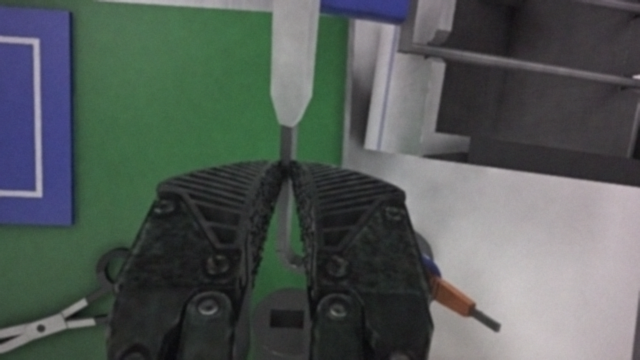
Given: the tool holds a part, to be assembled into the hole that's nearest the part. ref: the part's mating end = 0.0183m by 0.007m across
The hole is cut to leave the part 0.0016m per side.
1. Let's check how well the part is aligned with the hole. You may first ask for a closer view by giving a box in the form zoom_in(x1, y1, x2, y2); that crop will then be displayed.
zoom_in(200, 200, 360, 360)
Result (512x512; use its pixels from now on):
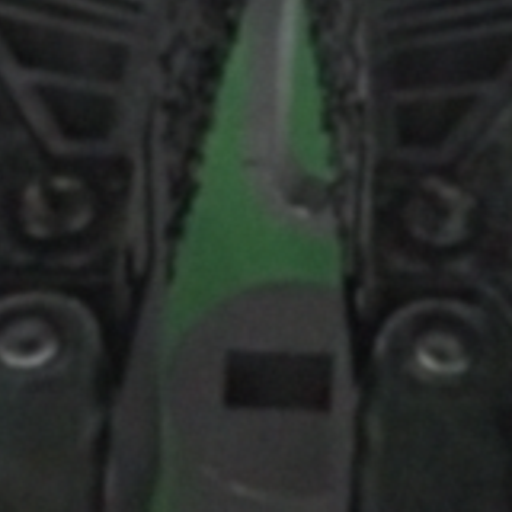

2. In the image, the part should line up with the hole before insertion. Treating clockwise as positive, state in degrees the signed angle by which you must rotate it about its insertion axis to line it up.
-25°

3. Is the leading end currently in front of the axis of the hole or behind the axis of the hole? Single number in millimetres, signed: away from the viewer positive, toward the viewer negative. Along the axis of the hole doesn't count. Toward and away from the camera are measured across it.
3.6

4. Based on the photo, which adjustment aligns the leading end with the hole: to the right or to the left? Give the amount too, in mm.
Right, 0.3 mm

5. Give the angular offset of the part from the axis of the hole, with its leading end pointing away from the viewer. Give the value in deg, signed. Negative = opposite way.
0
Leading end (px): (308, 213)
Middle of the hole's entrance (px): (295, 380)
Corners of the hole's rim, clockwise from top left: (224, 349), (366, 354), (367, 413), (220, 408)
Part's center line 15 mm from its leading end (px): (315, 134)

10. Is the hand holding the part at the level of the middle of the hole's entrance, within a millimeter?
No
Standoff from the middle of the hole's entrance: 32.2 mm
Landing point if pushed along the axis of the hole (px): (294, 360)
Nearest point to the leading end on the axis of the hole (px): (308, 234)
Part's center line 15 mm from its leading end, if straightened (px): (315, 134)
